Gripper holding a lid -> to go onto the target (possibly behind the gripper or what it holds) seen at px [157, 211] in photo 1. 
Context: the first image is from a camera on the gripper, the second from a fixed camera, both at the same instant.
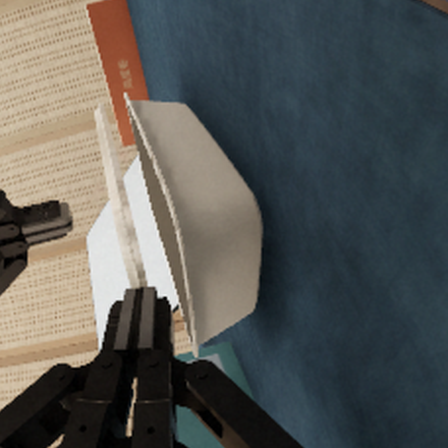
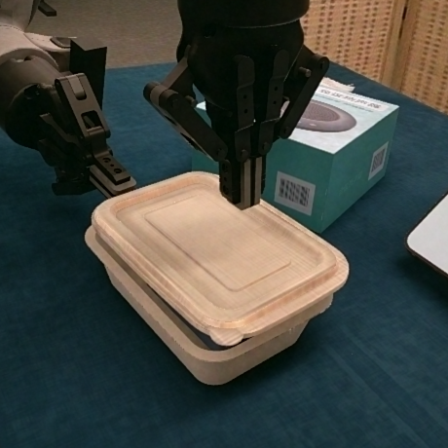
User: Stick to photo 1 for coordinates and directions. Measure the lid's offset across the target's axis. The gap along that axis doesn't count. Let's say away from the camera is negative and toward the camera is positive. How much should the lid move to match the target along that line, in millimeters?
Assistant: +7 mm
